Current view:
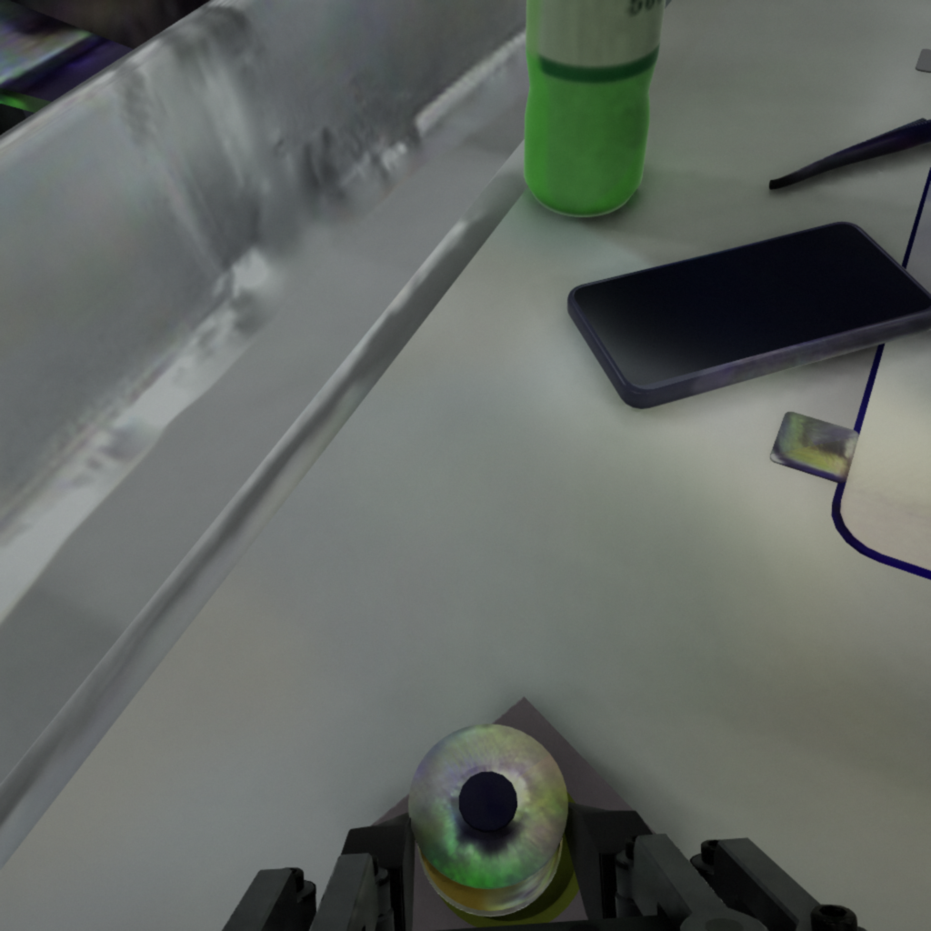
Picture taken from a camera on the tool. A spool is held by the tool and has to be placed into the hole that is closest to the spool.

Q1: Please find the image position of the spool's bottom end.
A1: (489, 837)

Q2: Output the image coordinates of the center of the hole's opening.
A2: (506, 843)

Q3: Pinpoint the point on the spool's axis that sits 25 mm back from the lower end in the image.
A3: (488, 805)

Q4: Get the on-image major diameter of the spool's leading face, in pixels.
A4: 151 px

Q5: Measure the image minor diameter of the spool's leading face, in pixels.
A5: 144 px

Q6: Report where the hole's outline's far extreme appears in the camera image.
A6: (503, 772)

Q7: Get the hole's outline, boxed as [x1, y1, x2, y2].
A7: [435, 772, 577, 921]

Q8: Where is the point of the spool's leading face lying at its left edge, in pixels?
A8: (417, 838)

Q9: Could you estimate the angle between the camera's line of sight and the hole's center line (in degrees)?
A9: 16°

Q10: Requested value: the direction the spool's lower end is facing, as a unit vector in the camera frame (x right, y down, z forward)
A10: [0.04, 0.63, 0.77]

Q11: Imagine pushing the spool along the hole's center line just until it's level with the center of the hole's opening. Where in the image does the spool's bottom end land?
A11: (491, 872)

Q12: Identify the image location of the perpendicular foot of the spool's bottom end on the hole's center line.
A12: (506, 805)

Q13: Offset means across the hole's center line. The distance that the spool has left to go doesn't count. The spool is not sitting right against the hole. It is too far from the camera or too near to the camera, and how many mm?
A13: Too near to the camera, by 8 mm.

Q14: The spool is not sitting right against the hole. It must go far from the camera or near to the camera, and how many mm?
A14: Far from the camera, by 8 mm.

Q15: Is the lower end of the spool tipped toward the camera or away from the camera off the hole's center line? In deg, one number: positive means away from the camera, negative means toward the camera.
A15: 0
